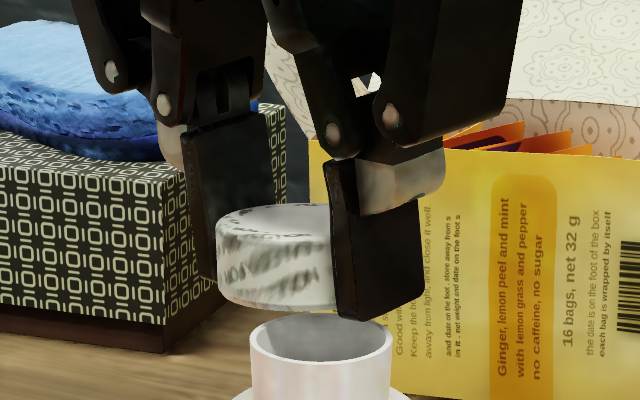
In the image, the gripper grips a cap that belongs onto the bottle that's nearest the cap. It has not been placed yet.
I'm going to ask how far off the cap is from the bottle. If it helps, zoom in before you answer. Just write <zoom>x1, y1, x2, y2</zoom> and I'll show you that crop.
<zoom>150, 110, 440, 400</zoom>
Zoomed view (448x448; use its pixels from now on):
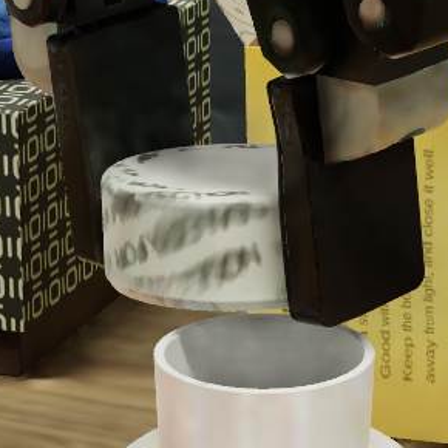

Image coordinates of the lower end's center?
(236, 280)

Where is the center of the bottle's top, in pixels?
(264, 351)

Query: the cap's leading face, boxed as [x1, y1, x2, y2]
[107, 249, 366, 315]

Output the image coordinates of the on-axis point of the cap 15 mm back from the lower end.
(235, 181)

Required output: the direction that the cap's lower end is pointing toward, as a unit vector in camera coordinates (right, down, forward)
[0.01, 0.98, 0.21]

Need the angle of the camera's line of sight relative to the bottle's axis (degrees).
69 deg

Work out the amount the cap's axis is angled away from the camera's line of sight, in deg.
75 deg

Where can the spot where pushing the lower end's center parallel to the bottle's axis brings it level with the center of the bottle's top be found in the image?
(236, 298)

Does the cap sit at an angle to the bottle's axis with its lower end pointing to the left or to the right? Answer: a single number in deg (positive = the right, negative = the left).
0

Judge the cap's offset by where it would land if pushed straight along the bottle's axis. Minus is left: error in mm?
-4.0 mm

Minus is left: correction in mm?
4.0 mm

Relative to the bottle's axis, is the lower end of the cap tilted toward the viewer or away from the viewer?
Toward

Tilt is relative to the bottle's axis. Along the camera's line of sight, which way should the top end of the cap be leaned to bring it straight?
Toward the camera

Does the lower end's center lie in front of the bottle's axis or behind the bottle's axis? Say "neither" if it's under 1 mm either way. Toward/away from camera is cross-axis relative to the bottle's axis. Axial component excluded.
Behind

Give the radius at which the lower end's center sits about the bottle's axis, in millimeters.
21.9 mm
